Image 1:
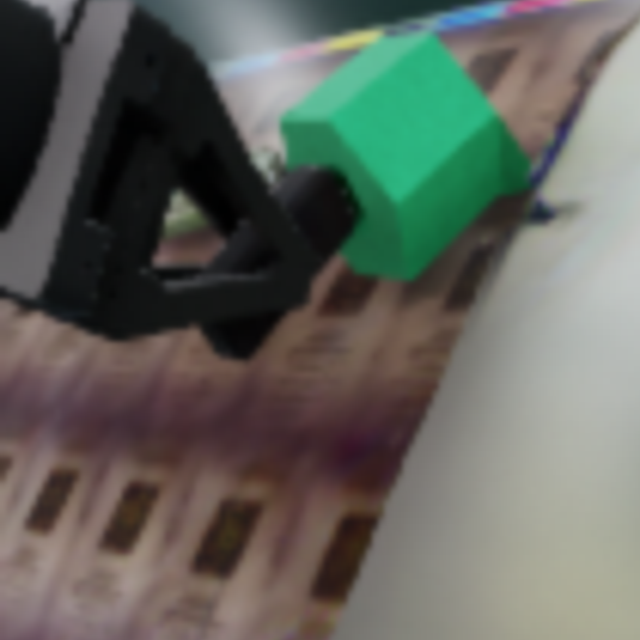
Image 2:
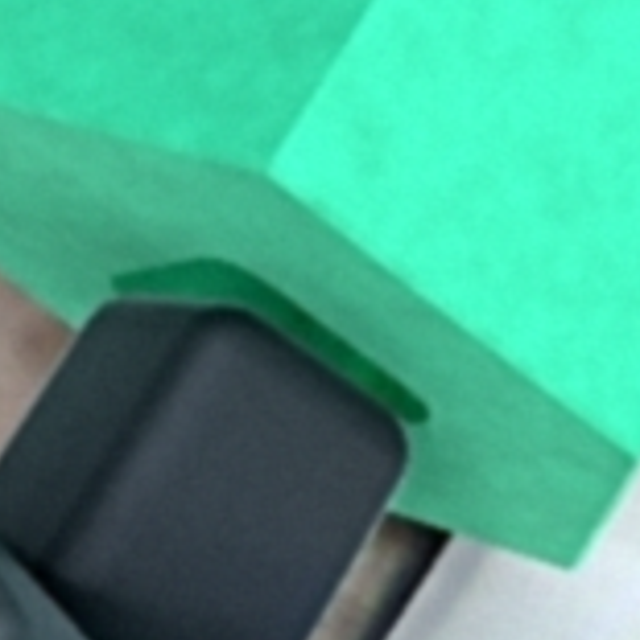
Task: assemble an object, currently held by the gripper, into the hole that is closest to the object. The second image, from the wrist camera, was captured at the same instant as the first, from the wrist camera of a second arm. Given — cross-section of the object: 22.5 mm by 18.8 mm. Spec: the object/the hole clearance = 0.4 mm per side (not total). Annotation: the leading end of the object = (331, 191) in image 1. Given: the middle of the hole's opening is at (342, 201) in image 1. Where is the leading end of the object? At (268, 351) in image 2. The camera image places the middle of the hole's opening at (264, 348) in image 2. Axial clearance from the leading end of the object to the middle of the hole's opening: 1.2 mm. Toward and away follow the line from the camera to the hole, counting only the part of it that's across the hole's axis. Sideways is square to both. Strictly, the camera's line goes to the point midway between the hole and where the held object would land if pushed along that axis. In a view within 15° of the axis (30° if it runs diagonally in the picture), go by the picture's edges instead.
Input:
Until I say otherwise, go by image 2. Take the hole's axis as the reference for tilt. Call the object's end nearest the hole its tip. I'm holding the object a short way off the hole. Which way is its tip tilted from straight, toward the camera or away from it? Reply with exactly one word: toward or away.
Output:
toward
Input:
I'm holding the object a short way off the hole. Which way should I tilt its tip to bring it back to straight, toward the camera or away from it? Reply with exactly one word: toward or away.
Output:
away
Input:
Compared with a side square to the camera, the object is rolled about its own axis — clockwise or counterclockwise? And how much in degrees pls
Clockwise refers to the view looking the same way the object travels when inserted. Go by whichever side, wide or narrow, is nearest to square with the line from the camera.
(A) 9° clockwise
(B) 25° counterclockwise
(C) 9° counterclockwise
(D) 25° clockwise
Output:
D
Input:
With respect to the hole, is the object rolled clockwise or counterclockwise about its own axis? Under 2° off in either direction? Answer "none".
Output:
clockwise
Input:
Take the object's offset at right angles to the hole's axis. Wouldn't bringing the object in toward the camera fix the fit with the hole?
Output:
No
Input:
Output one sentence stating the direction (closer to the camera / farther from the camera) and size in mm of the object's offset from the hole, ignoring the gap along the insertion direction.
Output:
The object is 4.2 mm closer to the camera.
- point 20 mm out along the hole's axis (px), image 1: (297, 243)
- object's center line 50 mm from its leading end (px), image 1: (226, 314)
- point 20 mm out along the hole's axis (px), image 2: (116, 587)
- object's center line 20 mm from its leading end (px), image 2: (115, 600)
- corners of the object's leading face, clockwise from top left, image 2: (113, 277), (243, 287), (437, 428), (289, 403)
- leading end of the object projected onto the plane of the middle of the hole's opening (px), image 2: (277, 336)
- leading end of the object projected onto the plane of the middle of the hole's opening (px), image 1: (333, 188)
